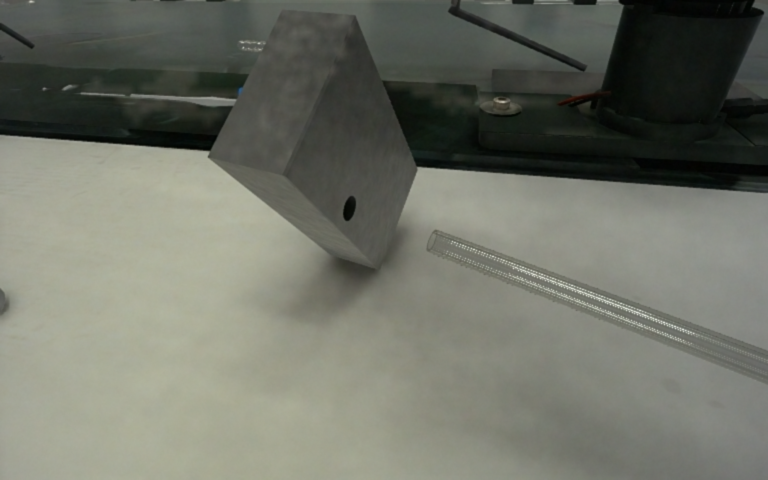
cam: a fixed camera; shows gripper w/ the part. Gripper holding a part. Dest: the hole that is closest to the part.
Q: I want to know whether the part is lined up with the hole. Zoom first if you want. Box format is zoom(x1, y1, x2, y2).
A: zoom(250, 110, 550, 410)
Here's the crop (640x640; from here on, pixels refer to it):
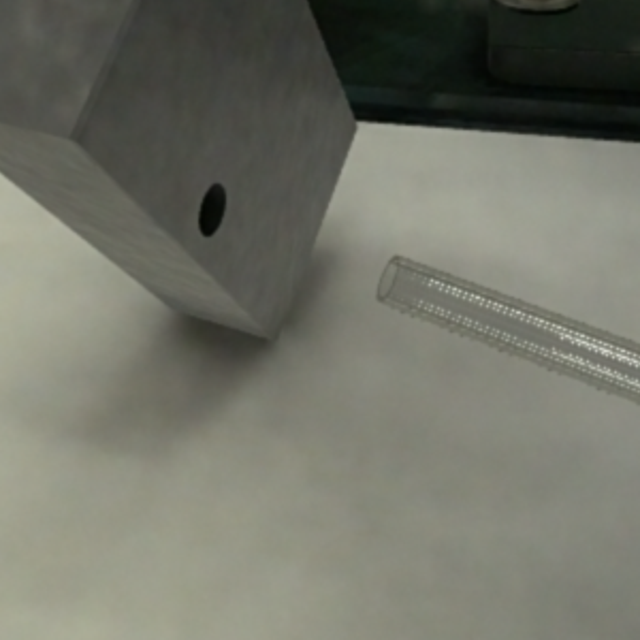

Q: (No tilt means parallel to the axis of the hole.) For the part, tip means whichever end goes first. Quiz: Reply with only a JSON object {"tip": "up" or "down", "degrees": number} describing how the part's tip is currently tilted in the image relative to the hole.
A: {"tip": "up", "degrees": 5}

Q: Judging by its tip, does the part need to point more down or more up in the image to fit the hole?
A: down

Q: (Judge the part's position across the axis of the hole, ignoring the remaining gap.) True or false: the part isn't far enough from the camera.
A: True

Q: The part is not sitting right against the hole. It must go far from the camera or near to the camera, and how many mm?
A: Far from the camera, by 7.6 mm.
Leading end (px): [388, 279]
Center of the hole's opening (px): [212, 210]
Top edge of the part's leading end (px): [397, 254]
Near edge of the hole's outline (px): [200, 206]
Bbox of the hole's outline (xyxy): [198, 183, 226, 237]
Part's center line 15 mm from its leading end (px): [499, 321]
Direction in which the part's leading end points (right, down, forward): [-0.86, -0.34, 0.38]
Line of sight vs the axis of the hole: 64 degrees
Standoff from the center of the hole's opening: 30.2 mm
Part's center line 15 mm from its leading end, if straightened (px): [504, 310]
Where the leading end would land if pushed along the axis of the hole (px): [183, 224]
